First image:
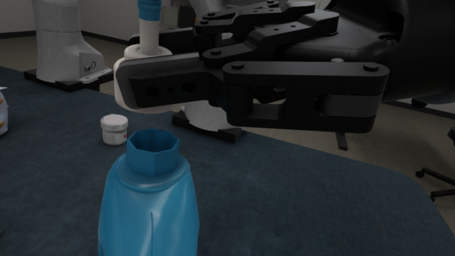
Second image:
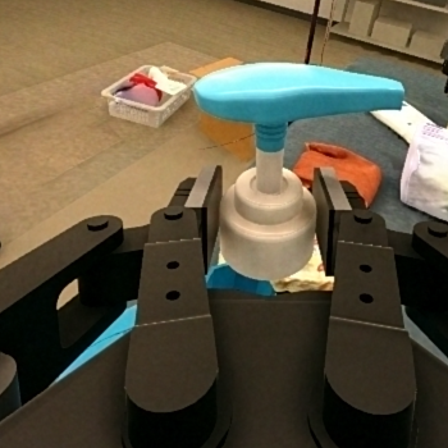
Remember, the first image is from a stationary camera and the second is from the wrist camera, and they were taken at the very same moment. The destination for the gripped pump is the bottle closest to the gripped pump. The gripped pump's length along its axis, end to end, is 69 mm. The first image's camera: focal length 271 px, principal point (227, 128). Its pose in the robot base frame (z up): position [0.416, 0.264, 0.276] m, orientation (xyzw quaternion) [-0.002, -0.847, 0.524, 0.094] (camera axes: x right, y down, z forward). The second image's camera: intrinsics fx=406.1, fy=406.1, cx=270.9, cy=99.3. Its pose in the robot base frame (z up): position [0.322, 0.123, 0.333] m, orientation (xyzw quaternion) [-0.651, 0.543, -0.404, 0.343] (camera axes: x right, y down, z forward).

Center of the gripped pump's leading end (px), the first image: (148, 97)
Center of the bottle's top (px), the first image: (154, 140)
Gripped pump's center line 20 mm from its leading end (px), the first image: (149, 63)
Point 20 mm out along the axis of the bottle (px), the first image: (155, 108)
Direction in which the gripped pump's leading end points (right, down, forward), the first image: [-0.17, 0.82, 0.54]
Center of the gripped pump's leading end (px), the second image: (267, 241)
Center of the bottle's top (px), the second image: (237, 290)
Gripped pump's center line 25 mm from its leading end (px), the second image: (268, 188)
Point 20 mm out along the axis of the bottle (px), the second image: (244, 253)
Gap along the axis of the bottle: 23.0 mm
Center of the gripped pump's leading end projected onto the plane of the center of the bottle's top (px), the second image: (258, 283)
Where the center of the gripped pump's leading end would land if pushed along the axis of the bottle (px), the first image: (147, 133)
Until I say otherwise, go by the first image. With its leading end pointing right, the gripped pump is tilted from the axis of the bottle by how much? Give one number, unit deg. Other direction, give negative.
1
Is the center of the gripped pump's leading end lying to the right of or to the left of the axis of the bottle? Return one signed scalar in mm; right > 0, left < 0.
-3.9
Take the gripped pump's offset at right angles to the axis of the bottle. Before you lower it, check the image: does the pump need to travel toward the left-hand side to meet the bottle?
No
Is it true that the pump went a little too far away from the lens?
Yes
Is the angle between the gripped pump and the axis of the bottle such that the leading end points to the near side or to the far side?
Far side
